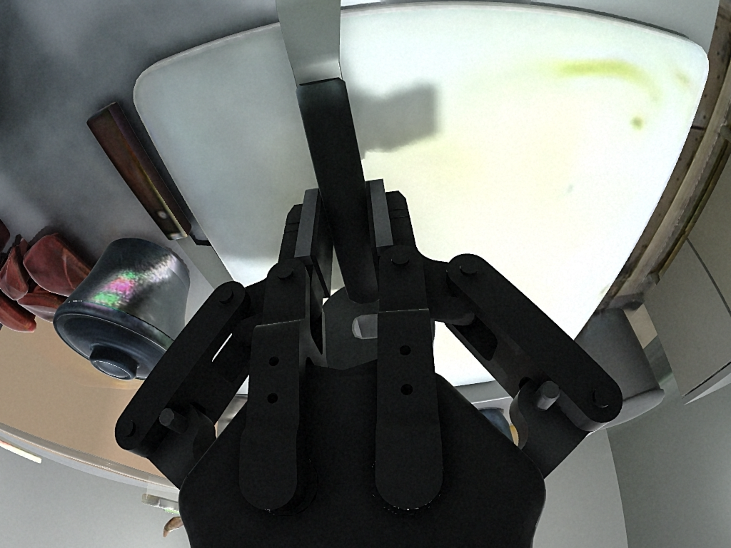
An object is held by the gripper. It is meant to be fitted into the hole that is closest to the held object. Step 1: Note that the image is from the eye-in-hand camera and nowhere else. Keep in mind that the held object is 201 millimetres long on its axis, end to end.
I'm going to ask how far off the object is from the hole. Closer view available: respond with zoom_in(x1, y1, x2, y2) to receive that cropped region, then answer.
zoom_in(270, 160, 460, 350)
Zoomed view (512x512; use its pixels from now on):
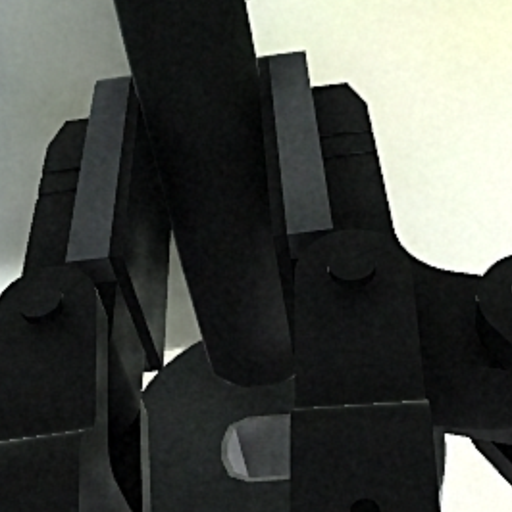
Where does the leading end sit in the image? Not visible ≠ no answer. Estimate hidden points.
(261, 370)
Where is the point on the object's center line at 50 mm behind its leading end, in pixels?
(212, 147)
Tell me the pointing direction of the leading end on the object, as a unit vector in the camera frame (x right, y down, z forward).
[0.14, 0.67, 0.73]
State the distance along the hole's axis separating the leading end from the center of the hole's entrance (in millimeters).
13.2 mm
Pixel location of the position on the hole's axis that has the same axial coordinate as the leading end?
(271, 408)
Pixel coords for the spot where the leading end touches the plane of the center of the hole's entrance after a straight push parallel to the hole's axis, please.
(269, 409)
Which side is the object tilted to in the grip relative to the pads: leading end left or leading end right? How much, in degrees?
0 degrees
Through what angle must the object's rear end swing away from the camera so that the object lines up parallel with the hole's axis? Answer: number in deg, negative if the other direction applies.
-4
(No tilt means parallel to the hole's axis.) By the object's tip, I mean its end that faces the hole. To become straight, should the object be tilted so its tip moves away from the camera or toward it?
It should be tilted so its tip moves away from the camera.
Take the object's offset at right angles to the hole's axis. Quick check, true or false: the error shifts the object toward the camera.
False
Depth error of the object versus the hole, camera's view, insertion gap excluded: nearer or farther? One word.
farther
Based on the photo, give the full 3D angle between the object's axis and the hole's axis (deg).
4 degrees
